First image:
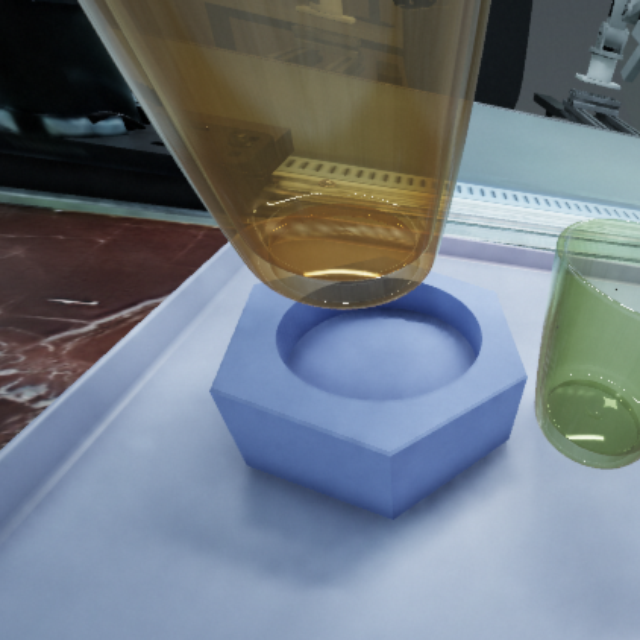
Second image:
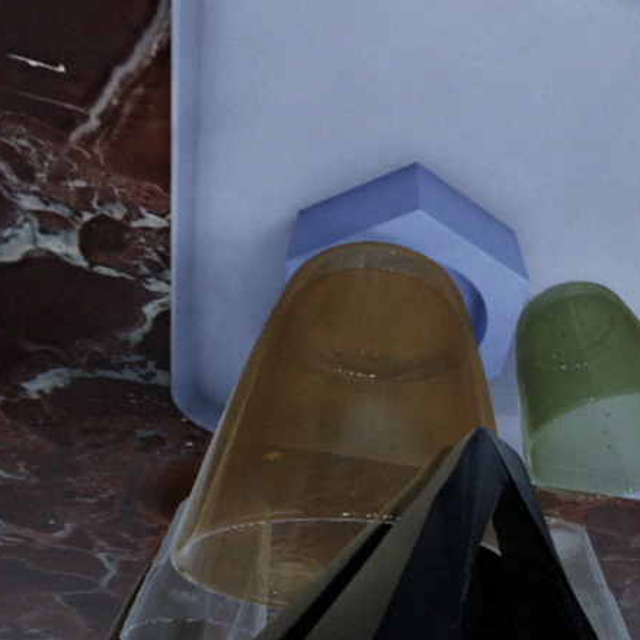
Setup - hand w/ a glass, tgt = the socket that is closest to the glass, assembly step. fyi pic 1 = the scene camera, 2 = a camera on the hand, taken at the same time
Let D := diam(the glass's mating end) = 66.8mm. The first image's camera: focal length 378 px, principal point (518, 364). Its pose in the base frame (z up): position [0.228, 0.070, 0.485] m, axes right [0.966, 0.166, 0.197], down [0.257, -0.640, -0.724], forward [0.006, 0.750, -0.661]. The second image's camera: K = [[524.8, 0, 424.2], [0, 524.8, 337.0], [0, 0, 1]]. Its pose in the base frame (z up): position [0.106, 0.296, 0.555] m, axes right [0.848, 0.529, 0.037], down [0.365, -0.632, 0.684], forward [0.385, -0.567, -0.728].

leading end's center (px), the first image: (348, 255)
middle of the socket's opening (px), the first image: (387, 328)
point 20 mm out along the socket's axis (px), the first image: (385, 279)
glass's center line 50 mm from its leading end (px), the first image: (323, 97)
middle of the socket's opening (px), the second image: (403, 326)
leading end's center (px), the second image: (375, 303)
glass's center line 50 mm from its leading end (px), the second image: (364, 427)
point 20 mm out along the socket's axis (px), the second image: (403, 361)
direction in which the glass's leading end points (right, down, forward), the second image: [0.01, -0.77, 0.64]
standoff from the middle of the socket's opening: 15.0 mm
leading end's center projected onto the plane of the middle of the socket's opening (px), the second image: (376, 278)
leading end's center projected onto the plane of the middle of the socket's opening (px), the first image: (352, 290)
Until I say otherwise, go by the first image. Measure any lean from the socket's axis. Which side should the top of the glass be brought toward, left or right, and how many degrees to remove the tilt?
Right, 2°
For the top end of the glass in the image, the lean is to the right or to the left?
left
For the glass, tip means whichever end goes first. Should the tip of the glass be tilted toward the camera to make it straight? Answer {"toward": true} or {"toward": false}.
{"toward": true}
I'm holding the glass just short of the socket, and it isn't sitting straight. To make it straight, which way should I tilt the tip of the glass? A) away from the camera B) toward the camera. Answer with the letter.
B
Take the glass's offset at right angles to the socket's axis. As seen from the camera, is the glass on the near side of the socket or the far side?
far
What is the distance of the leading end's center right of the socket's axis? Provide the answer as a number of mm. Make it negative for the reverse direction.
-11.0
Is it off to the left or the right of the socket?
left
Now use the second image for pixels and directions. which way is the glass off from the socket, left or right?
left
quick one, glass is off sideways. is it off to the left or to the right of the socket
to the left
